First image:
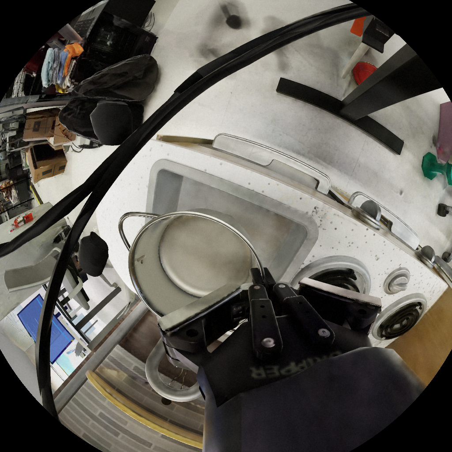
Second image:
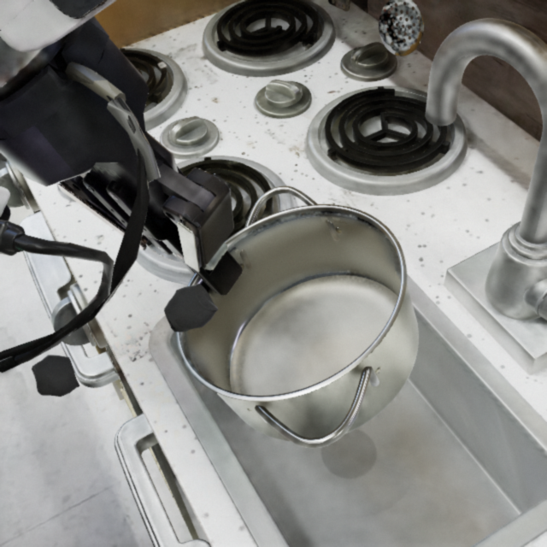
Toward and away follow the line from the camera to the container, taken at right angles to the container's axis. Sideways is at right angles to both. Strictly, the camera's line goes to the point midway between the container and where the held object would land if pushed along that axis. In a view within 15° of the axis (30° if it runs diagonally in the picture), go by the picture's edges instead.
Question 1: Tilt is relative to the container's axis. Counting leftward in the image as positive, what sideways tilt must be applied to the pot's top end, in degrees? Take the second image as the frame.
-16°
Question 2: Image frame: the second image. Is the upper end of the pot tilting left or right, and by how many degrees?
Left, 16 degrees
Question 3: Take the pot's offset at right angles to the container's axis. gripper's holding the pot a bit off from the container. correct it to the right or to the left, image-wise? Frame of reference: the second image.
to the right
